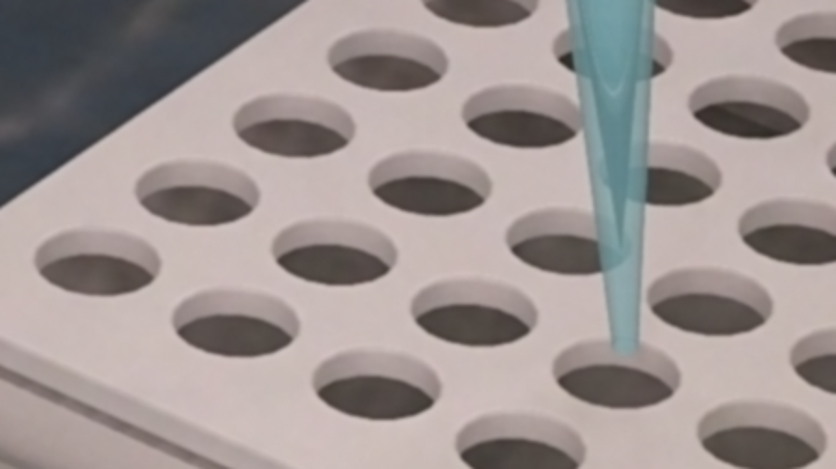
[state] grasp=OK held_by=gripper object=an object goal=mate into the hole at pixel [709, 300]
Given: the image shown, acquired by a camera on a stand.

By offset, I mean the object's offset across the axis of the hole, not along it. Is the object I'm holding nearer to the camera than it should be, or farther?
It's nearer than it should be.

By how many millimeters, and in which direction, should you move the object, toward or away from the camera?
6.8 mm away from the camera

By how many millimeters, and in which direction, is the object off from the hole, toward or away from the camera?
6.8 mm toward the camera

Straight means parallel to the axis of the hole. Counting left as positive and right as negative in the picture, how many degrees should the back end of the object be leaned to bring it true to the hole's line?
-7.0°

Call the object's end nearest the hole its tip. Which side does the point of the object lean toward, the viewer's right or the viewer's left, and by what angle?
The viewer's right, 7.0°

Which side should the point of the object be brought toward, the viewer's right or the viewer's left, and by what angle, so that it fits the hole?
The viewer's left, 7.0°

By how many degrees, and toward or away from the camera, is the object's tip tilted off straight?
2.5 degrees, away from the camera.

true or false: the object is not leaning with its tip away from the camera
false

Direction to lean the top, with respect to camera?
Away from the camera.

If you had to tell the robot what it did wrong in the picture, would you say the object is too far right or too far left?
I'd say it's too far left.

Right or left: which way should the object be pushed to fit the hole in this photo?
It should be pushed to the right.
